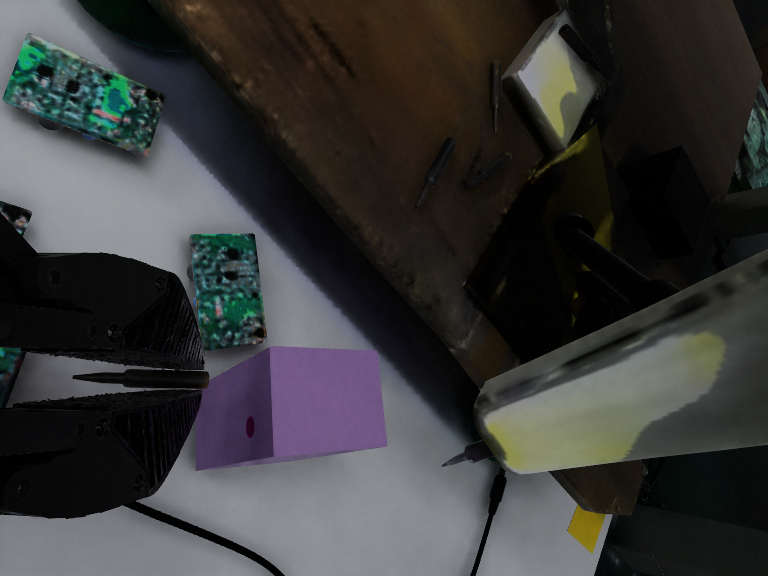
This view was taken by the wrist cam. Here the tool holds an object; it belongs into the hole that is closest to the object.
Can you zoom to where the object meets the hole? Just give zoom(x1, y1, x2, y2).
zoom(90, 290, 280, 480)
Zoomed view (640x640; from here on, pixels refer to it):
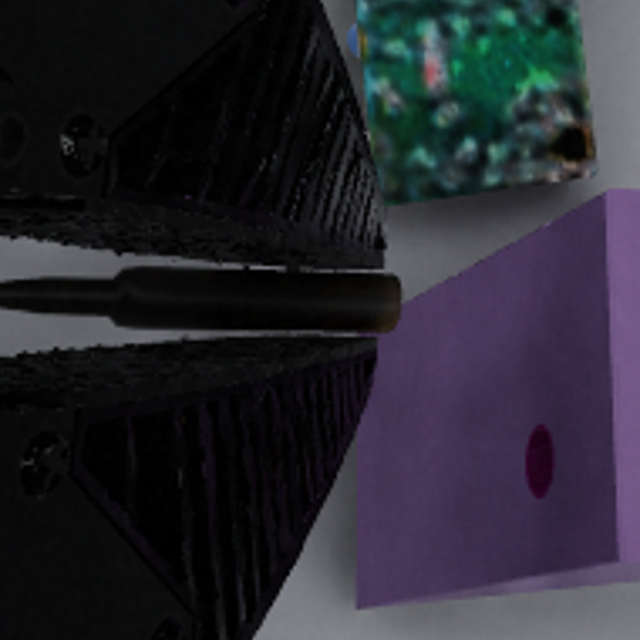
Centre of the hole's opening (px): [539, 461]
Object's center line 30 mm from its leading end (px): [104, 296]
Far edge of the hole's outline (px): [527, 460]
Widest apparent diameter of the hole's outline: 66 px
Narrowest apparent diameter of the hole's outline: 25 px
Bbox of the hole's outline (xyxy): [527, 428, 552, 494]
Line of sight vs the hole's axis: 67°
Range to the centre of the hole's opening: 21.4 cm
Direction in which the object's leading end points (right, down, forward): [0.80, 0.13, 0.58]
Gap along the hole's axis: 16.6 mm
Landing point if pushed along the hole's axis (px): [531, 303]
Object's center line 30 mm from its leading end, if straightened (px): [104, 302]
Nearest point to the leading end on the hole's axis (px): [396, 469]

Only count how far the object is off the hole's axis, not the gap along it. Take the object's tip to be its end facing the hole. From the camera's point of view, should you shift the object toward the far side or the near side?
The near side

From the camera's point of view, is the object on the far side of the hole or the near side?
The far side
